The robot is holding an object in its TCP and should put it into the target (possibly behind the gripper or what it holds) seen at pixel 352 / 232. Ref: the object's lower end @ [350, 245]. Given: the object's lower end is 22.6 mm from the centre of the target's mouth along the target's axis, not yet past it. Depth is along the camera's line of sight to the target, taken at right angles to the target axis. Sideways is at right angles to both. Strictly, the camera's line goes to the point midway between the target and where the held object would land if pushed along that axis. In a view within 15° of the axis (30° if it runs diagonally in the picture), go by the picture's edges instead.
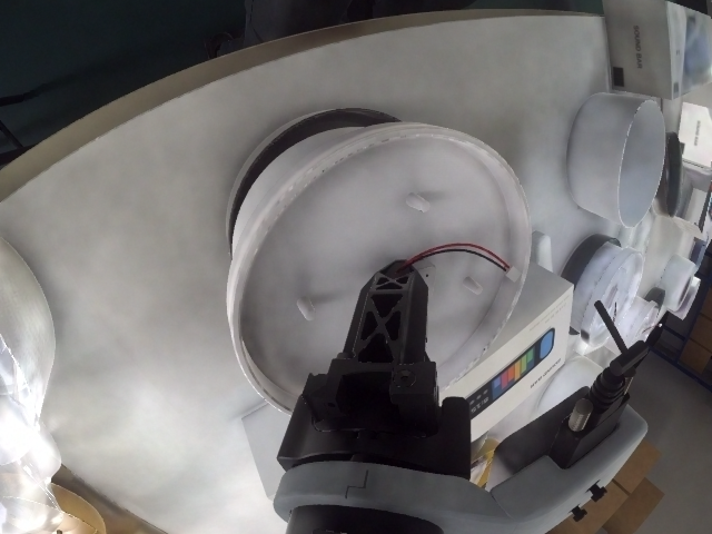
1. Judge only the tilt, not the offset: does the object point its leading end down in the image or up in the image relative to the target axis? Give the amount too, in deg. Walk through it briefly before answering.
Leading end at [350, 245]
50 mm back along its center line: [386, 281]
If it were straight, that would be at [389, 278]
The difference has a component of 4.9 px down in the image
At about 1.86 px/mm, that's 4.9 / 1.86 = 2.6 mm
Its tail end leans asin(2.6 / 50) = 3° that way, so its leading end points up in the image
Answer: 3 degrees up
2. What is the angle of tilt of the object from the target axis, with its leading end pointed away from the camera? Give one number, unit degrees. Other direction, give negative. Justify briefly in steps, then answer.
Leading end at [350, 245]
50 mm back along its center line: [386, 281]
If it were straight, that would be at [389, 278]
The difference has a component of 0.1 px closer to the camera
At about 1.4 px/mm, that's 0.1 / 1.4 = 0.1 mm
Its tail end leans asin(0.1 / 50) = 0° that way
Answer: 0
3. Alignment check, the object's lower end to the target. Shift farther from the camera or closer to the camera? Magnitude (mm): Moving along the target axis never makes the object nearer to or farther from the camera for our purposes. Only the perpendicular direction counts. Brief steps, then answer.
Leading end at [350, 245], target at [352, 232]
Gap along the axis ≈ 22.6 mm
Pushed straight in, it lands at [336, 233]
Its miss has a component of 11.0 px closer to the camera
Scale that way ≈ 1.21 px/mm
Offset = 11.0 / 1.21 = 9.1 mm
Answer: 9.1 mm farther
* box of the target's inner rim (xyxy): [231, 111, 446, 333]
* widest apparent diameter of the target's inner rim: 233 px
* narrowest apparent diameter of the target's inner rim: 202 px
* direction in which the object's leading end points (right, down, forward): [-0.40, -0.44, 0.81]
